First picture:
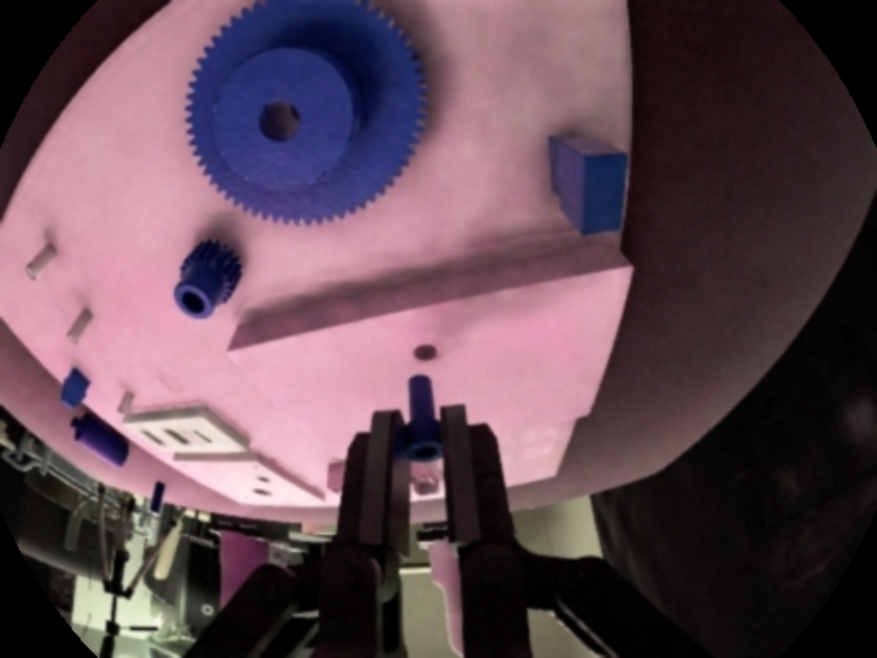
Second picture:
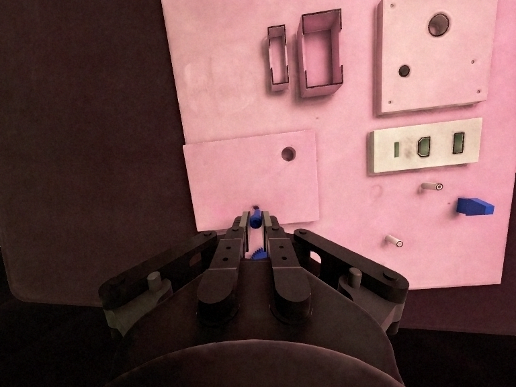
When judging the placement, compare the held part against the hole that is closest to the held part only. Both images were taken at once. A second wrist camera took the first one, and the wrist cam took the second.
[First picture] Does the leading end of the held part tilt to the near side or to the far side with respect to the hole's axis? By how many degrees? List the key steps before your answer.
If it were straight, the held part would be seen about 55° from end-on
It's seen about 48° from end-on
Its back end leans 55 - 48 = 7° to the near side, so its leading end points to the far side
Answer: far side, 7 deg
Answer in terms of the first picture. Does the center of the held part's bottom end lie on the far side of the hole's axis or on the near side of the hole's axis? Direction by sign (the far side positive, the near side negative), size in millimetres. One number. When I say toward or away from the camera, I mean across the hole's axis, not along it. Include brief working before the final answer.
The first picture: leading end at [419, 381], hole at [425, 353]
The second picture: leading end at [257, 212], hole at [255, 209]
Let g be the gap along the axis, d the offset away from the first picture's camera, and s the offset to the right in the first picture
s ≈ -2.7 mm
In the first picture it looks 9.2 mm out along the axis: 0.77 g + 0.64 d + 0.01 s = 9.2
In the second picture it looks 3.1 mm out along the axis: 0.25 g - 0.96 d + 0.11 s = 3.1
Solving: g = 12.3 mm, d = -0.3 mm
Answer: -0.3
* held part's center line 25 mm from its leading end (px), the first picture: [425, 447]
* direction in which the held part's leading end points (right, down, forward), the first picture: [-0.10, -0.62, 0.78]
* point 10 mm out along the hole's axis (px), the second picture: [255, 211]
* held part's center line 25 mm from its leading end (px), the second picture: [255, 222]
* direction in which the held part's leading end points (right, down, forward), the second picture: [0.06, -0.27, 0.96]
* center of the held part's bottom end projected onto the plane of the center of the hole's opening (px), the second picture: [257, 209]
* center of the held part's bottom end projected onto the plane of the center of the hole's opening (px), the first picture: [418, 353]
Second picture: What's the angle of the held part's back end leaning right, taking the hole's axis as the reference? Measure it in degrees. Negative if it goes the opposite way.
-2
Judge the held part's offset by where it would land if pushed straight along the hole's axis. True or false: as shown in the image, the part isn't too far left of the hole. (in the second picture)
True
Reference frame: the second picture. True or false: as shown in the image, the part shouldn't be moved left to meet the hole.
False
